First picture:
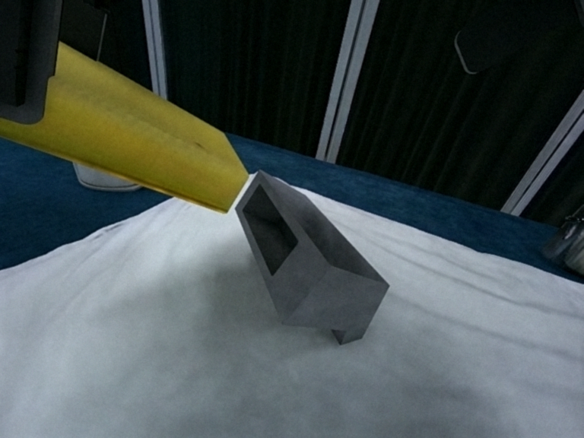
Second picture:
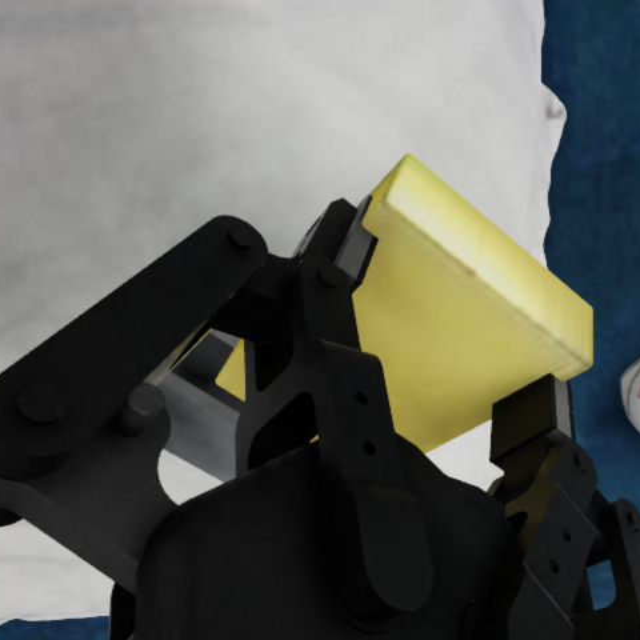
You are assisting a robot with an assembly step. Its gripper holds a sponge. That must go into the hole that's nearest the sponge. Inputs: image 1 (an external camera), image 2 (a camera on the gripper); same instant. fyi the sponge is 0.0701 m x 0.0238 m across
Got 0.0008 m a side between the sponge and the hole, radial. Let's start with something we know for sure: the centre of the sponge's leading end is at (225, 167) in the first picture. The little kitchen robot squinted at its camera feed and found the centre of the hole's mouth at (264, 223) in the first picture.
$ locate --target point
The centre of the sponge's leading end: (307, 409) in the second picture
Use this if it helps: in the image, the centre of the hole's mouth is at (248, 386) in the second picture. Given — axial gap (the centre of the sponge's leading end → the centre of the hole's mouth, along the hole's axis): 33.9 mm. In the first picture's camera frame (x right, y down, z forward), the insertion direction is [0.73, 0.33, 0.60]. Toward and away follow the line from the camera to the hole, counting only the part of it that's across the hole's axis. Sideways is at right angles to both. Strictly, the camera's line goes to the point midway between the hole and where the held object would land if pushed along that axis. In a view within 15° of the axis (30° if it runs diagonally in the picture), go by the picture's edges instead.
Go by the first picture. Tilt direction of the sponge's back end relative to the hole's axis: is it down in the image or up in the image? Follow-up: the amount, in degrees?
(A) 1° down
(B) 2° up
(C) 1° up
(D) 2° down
D
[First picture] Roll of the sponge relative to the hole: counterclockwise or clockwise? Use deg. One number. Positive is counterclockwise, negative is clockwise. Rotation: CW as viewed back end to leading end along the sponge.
-1
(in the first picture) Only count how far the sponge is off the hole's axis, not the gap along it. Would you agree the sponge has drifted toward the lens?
No
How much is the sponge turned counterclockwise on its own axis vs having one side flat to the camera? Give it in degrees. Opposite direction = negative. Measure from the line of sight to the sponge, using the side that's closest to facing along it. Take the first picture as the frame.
-16
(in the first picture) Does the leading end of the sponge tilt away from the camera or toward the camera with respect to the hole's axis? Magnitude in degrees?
away, 1°
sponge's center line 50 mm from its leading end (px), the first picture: (128, 121)
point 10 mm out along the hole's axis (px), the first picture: (252, 217)
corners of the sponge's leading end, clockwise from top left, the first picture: (224, 132), (251, 176), (226, 215), (208, 162)
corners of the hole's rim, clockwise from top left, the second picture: (188, 318), (325, 406), (306, 453), (157, 363)
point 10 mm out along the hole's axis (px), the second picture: (258, 377)
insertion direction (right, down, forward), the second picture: [-0.59, 0.44, 0.68]
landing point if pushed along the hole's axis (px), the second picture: (267, 438)
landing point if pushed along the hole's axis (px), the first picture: (270, 190)
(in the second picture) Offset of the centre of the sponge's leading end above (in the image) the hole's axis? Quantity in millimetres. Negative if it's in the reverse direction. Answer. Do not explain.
-22
